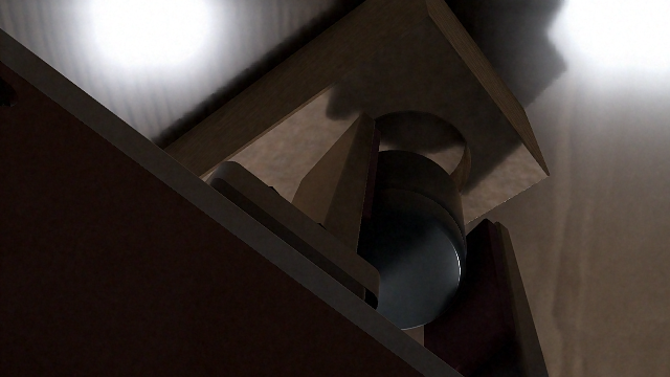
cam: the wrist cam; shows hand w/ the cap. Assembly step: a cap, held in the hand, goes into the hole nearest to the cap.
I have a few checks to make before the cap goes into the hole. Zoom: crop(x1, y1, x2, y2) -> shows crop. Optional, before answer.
crop(280, 37, 620, 377)
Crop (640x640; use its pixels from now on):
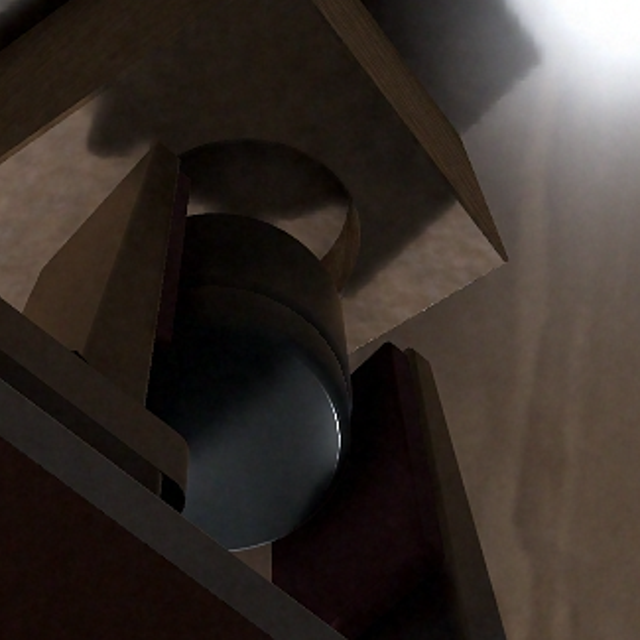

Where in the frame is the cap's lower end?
(216, 330)

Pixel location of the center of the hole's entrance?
(239, 244)

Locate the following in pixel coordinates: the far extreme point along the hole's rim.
(249, 340)

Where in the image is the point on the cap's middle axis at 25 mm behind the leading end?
(210, 433)

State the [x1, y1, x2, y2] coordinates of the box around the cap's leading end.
[91, 213, 343, 438]

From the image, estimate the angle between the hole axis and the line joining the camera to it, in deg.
33°

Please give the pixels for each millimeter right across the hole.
7.5

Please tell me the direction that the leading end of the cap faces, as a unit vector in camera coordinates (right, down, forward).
[0.09, -0.42, 0.90]

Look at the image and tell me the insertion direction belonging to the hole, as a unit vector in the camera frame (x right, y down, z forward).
[0.00, -0.57, 0.82]

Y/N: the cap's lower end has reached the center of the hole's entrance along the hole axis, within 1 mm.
No

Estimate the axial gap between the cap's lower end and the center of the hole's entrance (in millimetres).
19 mm

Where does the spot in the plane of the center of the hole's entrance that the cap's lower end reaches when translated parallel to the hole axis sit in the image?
(208, 244)

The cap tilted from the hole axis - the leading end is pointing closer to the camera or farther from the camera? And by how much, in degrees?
Farther, 10°

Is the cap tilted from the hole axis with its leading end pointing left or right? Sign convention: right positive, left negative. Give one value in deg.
4

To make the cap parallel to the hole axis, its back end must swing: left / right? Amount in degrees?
Right, 4°
